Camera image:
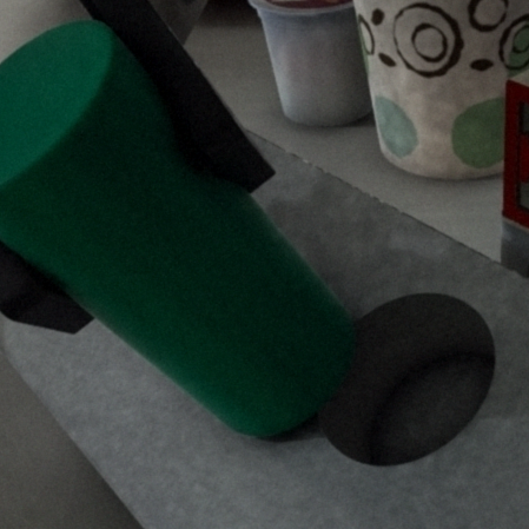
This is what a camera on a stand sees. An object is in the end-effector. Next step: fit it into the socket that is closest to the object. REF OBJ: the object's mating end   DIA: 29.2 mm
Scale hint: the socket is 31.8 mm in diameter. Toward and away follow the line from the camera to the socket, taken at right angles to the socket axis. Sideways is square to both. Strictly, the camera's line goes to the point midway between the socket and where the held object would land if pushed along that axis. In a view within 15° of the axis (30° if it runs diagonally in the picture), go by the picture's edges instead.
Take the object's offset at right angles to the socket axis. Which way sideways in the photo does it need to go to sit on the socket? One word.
right

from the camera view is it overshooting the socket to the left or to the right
to the left

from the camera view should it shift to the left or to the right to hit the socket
to the right

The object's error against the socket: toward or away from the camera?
Away

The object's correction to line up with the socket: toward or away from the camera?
Toward
